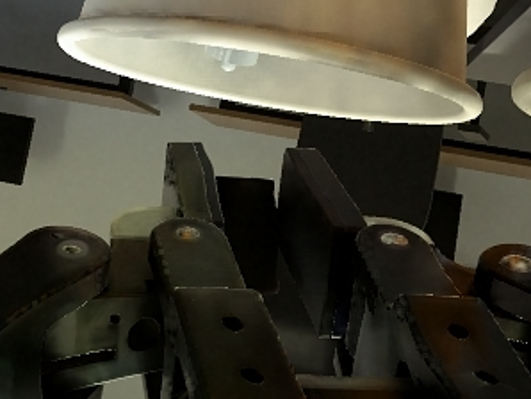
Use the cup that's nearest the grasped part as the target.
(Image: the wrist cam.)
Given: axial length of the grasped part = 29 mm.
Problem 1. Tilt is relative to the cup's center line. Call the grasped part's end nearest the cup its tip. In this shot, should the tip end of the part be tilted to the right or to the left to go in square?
It should be tilted to the right.

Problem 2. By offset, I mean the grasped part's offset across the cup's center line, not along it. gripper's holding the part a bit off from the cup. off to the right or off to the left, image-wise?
to the left

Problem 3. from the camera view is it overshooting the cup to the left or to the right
to the left

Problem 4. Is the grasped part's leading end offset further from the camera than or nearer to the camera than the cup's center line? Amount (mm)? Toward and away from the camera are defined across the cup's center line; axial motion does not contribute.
Can't tell exactly from this view: somewhere between 1.0 mm nearer and 13.0 mm further. A closer look or another angle would help.

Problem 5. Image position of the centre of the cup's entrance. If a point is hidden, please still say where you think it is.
(261, 85)

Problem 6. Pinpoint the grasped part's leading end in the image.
(237, 177)

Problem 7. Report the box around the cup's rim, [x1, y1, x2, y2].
[72, 37, 464, 122]

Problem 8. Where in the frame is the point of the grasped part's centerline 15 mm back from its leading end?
(235, 248)

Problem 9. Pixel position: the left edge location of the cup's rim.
(71, 52)

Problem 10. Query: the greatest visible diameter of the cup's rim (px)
399 px

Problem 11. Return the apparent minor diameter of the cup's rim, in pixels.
50 px

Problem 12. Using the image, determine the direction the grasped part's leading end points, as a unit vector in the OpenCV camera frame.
[0.05, -0.99, 0.16]

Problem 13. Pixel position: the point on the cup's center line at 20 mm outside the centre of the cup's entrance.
(245, 177)

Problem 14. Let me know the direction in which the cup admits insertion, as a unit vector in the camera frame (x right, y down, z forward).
[0.18, -0.97, 0.13]

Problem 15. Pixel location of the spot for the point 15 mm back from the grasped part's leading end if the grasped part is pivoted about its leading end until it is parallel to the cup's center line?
(225, 247)

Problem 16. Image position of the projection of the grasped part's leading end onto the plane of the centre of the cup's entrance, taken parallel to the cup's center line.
(253, 85)
